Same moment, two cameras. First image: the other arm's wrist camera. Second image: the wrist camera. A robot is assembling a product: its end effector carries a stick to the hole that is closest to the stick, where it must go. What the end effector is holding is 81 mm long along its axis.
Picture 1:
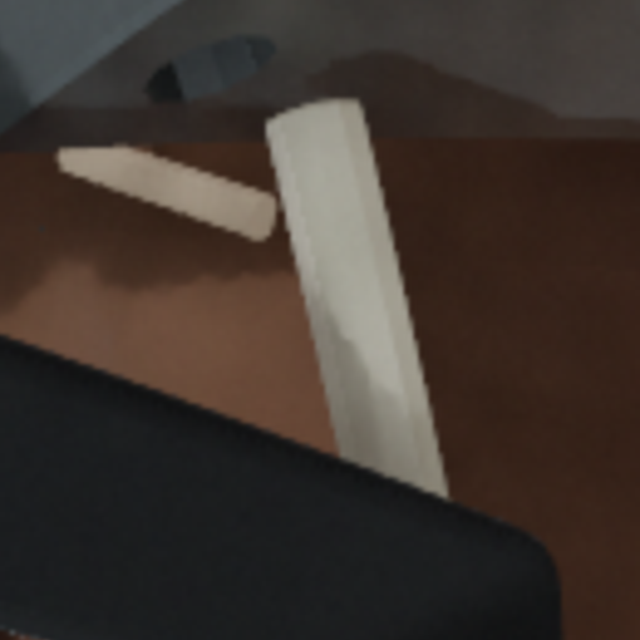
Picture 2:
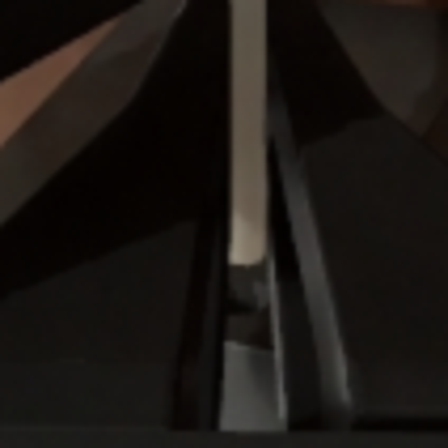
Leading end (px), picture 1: [311, 111]
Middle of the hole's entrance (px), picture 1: [209, 69]
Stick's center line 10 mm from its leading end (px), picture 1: [363, 336]
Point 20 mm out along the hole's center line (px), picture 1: [359, 522]
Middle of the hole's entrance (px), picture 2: [241, 297]
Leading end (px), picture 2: [242, 254]
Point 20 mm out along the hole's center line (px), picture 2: [215, 140]
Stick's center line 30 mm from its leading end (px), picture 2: [246, 16]
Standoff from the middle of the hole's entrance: 3 mm
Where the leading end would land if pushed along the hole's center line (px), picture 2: [245, 273]
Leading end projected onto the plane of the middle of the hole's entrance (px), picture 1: [293, 58]

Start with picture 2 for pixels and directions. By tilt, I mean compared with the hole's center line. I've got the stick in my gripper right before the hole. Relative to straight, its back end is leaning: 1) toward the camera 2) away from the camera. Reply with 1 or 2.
1

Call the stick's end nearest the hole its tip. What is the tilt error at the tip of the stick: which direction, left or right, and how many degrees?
Left, 7.6°

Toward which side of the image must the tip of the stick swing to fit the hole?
Right

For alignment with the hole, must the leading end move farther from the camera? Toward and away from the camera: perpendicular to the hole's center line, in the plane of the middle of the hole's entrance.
No

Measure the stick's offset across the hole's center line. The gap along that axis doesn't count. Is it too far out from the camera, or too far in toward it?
Too far out from the camera, 4 mm.

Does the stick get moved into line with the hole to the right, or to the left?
left
